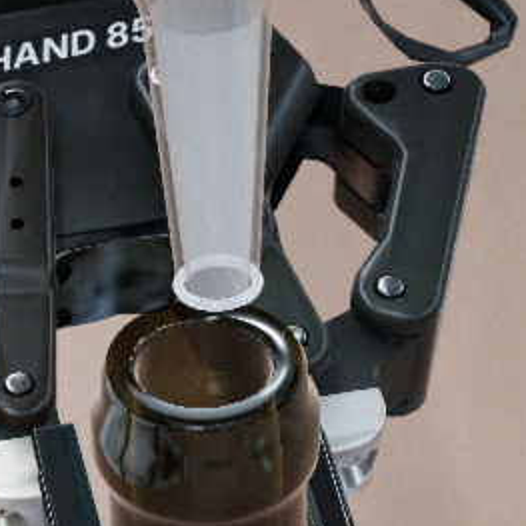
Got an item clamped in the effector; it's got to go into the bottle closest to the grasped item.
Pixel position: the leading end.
x=218, y=287

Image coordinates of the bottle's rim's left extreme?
x=131, y=361

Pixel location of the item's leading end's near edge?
x=218, y=313

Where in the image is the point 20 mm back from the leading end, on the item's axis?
x=212, y=162

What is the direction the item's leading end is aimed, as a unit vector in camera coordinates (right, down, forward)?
[0.08, 0.75, 0.66]

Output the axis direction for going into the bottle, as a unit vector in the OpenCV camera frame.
[0.06, 0.71, 0.70]

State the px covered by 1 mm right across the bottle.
7.1

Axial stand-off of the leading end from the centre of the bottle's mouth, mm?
12.7 mm

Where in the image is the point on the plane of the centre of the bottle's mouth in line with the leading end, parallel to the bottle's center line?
x=219, y=359

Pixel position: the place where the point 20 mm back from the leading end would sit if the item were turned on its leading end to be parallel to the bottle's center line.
x=216, y=167

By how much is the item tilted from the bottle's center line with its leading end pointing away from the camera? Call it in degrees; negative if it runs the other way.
-4

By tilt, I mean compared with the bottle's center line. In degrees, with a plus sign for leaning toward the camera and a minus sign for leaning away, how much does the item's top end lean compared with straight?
-4°

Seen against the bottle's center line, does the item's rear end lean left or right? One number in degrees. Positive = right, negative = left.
-1

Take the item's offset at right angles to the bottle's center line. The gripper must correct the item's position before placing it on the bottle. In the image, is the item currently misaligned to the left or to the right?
To the right

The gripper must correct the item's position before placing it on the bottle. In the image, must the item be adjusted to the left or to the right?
To the left
